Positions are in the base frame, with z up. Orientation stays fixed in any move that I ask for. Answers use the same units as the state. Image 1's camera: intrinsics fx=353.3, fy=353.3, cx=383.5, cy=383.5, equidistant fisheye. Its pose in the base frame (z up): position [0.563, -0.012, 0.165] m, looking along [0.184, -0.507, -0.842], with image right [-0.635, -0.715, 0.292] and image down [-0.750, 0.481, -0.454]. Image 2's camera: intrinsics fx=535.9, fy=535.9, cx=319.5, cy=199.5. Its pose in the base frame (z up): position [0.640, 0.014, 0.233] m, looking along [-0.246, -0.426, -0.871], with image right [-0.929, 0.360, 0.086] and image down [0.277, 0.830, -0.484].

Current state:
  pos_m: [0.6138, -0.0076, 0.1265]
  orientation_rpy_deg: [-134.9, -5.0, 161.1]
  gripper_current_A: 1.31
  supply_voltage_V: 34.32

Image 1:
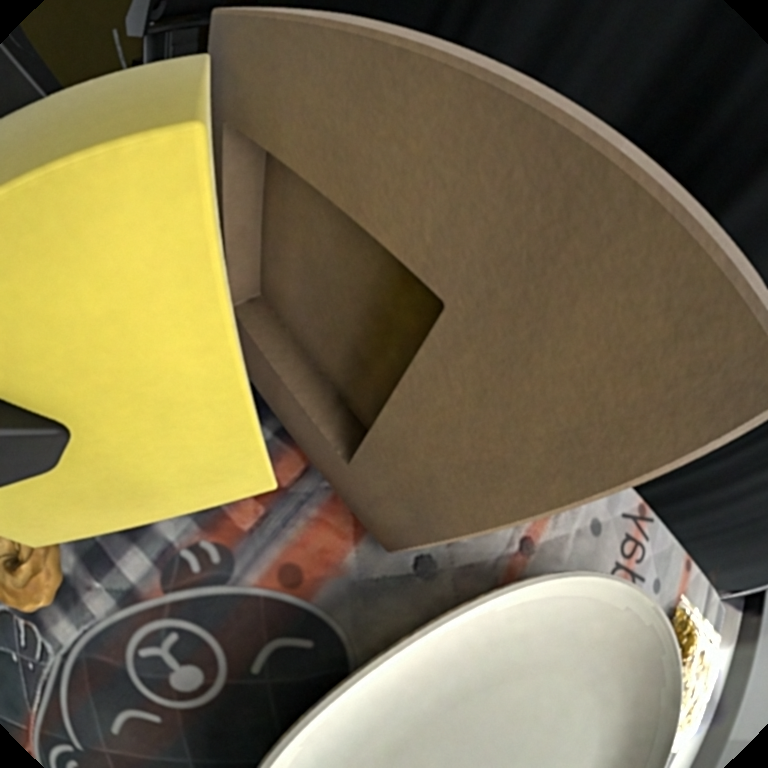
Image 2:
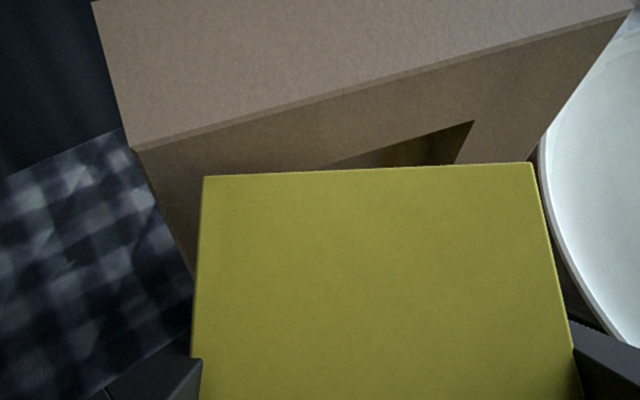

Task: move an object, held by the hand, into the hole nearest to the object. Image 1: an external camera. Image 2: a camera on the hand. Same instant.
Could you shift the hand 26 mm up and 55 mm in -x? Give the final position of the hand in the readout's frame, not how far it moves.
[0.5588, -0.0076, 0.1525]
